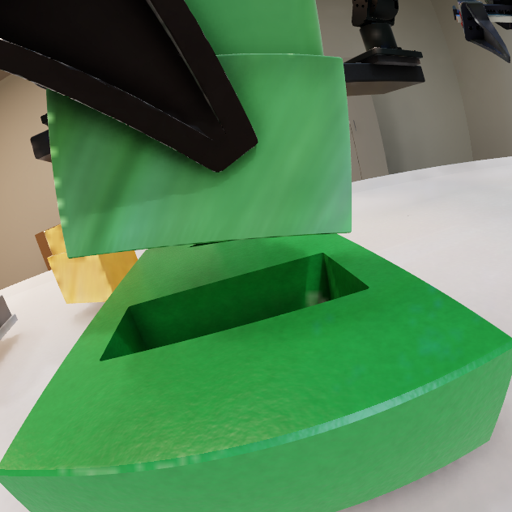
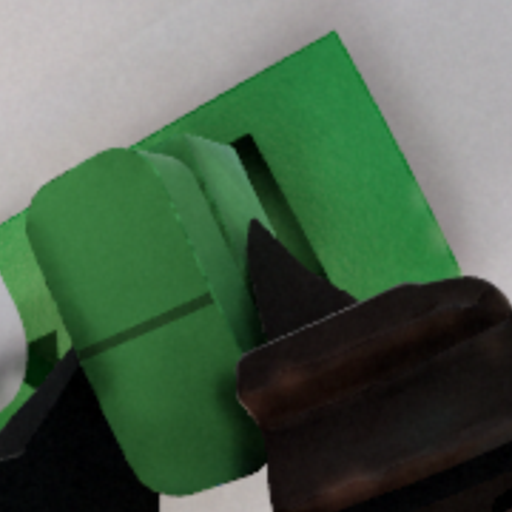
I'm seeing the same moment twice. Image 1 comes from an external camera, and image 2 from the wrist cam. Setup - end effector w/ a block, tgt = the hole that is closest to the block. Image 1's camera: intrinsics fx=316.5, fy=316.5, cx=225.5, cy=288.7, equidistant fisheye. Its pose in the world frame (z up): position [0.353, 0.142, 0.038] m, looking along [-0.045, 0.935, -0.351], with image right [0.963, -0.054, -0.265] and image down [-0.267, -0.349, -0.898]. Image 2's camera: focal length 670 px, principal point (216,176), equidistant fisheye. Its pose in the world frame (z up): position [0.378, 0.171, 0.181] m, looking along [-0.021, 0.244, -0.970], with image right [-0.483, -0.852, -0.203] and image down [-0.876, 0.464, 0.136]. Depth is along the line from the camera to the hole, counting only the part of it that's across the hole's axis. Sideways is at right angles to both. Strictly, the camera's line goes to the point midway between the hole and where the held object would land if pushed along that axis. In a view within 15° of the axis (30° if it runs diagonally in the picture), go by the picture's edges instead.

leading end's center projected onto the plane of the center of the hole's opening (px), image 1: (227,294)

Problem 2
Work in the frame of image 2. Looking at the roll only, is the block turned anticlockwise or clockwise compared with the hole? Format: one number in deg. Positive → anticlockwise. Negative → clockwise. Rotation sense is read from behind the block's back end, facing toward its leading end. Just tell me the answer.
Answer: -1

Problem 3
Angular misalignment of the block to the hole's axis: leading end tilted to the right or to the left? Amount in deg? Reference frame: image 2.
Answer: 9° right

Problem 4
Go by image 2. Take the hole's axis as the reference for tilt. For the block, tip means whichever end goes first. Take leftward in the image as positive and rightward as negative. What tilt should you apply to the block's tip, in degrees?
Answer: 9°
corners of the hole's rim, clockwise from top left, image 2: (149,187), (249,131), (359,335), (258,381)
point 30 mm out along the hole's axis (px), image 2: (235,296)

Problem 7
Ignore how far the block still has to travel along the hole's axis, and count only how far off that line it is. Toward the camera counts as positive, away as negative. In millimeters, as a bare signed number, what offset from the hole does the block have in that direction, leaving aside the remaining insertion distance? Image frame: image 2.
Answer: -2.7

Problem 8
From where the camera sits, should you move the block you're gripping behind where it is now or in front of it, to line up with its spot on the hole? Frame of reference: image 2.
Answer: In front
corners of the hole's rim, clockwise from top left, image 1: (128,306), (322,252), (370,288), (98,361)
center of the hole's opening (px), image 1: (227,299)
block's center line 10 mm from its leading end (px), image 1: (204,189)
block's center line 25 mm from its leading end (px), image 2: (201,301)

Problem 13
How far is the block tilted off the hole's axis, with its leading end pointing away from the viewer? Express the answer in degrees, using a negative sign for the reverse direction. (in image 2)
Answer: 6

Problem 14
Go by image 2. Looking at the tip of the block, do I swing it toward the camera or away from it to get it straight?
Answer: Toward
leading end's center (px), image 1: (208,229)
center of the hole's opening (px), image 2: (254,262)
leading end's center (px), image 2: (231,286)
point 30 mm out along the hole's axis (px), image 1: (193,183)
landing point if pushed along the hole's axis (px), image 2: (243,267)
